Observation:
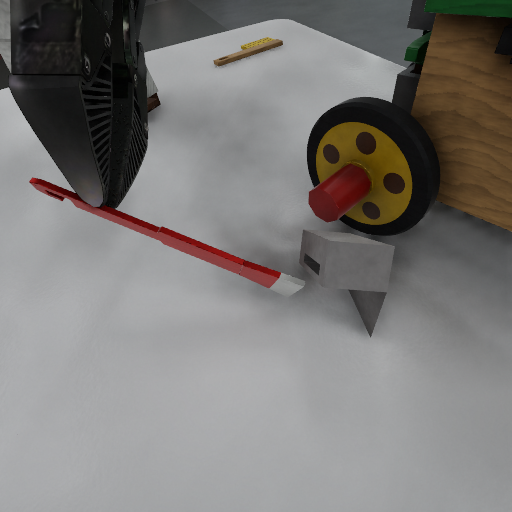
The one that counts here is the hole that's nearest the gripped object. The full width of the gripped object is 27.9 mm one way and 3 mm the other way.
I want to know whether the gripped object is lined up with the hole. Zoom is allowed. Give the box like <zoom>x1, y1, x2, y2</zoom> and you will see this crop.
<zoom>100, 180, 360, 440</zoom>
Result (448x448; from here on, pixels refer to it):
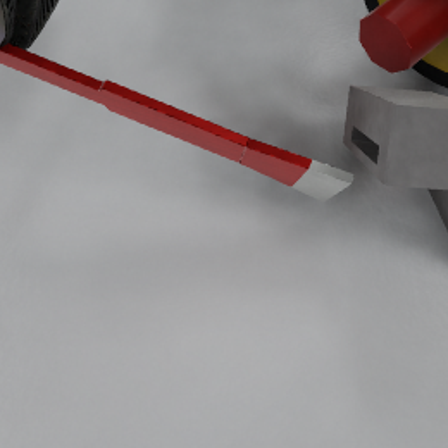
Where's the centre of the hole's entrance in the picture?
(363, 143)
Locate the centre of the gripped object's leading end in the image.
(338, 189)
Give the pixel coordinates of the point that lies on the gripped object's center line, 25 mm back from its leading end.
(260, 157)
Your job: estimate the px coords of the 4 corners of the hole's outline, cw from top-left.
(352, 125), (379, 146), (376, 165), (351, 141)
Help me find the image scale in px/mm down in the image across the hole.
3.7
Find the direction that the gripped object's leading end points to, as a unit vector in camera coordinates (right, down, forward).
[0.92, 0.38, 0.04]
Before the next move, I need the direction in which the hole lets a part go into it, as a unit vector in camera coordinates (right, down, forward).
[0.99, 0.08, 0.07]
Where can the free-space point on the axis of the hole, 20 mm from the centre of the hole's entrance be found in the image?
(289, 137)
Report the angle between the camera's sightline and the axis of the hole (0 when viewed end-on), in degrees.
76°
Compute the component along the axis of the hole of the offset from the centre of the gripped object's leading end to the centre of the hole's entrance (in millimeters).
2.7 mm
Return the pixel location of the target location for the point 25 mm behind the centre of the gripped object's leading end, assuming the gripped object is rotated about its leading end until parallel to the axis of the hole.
(254, 183)
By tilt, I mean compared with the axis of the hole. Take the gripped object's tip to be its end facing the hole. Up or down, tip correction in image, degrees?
Up 18°
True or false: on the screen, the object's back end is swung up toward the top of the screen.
True
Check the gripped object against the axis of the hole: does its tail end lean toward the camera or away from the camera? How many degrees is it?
away, 1°
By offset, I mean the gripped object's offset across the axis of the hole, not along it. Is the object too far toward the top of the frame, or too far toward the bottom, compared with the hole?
Too far toward the bottom
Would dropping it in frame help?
No
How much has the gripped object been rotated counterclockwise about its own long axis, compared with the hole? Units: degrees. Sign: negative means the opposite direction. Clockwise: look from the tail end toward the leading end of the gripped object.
29
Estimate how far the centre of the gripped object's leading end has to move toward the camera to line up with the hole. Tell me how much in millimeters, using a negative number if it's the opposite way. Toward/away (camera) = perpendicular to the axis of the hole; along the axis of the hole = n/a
15.1
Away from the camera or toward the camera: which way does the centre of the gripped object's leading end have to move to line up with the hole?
toward
